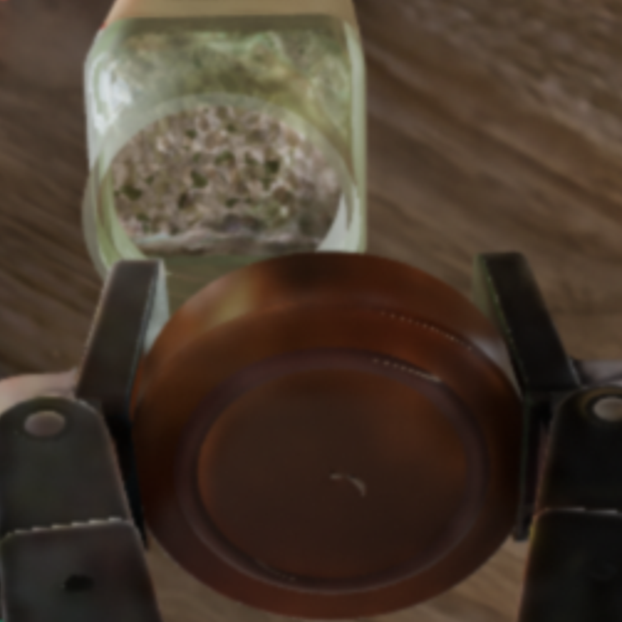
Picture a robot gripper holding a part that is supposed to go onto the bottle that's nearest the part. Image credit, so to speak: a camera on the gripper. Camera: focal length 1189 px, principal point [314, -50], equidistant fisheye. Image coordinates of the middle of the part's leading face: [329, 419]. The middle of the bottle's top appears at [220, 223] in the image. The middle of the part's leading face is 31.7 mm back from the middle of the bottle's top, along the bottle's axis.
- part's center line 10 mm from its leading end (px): [331, 468]
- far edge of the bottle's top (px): [220, 344]
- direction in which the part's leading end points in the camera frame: [-0.02, -0.20, 0.98]
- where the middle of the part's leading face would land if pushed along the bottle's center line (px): [321, 292]
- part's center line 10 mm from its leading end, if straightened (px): [332, 469]
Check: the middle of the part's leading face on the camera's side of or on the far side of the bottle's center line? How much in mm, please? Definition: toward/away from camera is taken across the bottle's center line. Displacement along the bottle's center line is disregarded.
10 mm to the far side
